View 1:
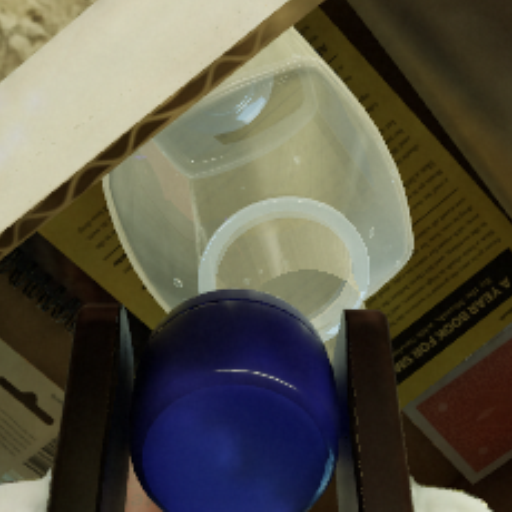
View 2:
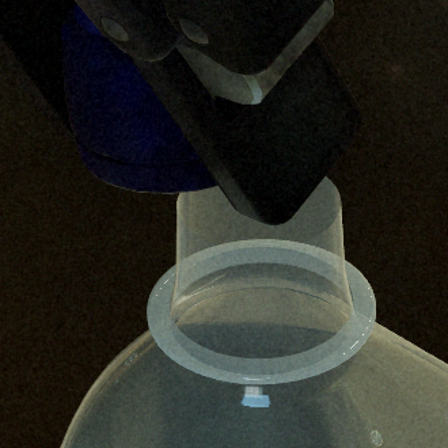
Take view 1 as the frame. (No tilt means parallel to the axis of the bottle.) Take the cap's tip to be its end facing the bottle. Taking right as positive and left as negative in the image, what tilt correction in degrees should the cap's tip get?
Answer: -6°
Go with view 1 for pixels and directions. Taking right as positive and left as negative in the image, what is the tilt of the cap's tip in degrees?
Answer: 6°
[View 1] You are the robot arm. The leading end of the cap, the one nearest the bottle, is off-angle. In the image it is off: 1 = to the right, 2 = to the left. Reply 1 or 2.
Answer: 1
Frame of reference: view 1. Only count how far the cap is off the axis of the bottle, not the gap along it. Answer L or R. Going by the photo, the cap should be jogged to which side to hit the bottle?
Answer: R
